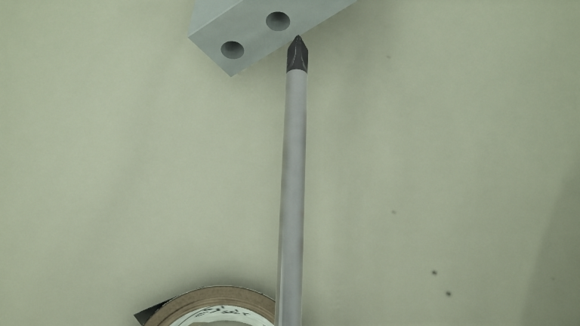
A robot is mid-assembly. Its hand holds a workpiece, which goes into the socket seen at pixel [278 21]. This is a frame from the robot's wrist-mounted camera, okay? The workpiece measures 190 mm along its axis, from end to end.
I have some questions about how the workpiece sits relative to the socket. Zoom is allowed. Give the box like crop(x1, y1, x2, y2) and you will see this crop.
crop(210, 0, 390, 180)
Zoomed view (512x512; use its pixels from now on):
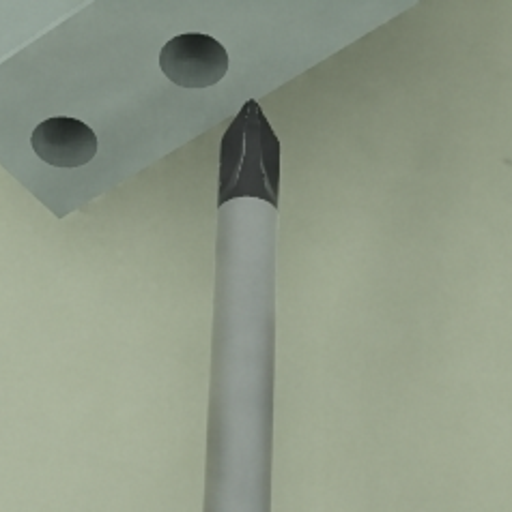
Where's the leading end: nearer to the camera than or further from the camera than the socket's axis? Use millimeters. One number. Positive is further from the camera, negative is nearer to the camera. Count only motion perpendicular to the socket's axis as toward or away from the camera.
-2.8
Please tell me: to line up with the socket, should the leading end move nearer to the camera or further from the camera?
Further
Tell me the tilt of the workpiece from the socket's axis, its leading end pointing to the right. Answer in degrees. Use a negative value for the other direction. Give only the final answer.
-0.8
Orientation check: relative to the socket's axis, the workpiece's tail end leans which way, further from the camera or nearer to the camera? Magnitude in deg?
Further, 11.0 deg
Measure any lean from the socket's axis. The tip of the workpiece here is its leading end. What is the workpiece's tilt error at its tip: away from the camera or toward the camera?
The tip is off by 11.0° toward the camera.
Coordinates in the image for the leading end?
(251, 103)
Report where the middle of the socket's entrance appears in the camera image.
(193, 61)
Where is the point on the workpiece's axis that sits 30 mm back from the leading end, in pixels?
(238, 411)
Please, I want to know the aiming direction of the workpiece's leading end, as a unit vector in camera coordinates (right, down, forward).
[0.04, -0.86, 0.52]
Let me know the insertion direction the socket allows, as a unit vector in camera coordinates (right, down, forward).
[0.04, -0.74, 0.67]
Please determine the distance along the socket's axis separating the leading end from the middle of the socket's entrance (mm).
8.8 mm
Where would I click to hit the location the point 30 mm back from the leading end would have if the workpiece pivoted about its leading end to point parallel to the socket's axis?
(237, 362)
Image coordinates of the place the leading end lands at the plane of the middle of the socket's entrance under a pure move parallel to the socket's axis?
(255, 38)
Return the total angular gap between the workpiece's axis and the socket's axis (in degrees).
11.1 deg
